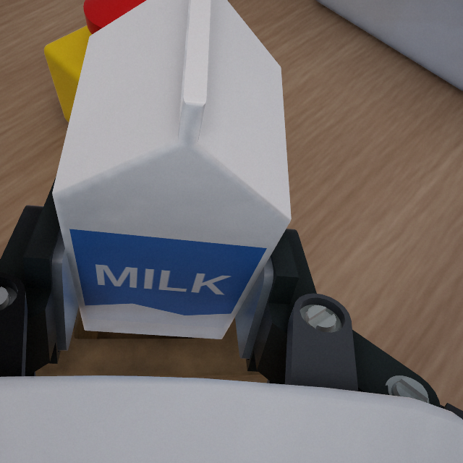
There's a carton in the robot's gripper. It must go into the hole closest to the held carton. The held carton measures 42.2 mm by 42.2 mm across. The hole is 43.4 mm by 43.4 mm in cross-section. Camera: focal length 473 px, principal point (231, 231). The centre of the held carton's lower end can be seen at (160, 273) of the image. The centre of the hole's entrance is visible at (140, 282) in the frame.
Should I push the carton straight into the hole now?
Not yet. Tilt the carton's top 6° left and 3° farther from the camera, pivoting on its lower end. Move the carton 7.3 mm left and 9.6 mm farther from the camera. Then guide it straight in.
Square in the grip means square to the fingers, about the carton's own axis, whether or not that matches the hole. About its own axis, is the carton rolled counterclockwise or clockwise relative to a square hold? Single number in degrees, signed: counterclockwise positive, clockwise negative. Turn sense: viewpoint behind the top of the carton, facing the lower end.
-1
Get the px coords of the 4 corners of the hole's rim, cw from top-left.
(89, 232), (198, 234), (197, 338), (73, 339)
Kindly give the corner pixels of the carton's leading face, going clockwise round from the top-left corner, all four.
(103, 212), (224, 224), (222, 340), (83, 331)
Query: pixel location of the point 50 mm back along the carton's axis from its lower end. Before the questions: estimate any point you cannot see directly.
(173, 185)
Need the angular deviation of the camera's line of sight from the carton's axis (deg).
25°
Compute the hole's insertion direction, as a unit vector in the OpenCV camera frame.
[-0.07, 0.52, 0.85]
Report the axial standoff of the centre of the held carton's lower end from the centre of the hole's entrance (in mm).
23.5 mm
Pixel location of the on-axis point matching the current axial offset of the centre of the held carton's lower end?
(133, 252)
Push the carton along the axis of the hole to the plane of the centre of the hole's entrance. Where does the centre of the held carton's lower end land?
(164, 301)
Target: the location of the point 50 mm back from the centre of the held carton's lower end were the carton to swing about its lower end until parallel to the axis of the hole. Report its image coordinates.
(147, 178)
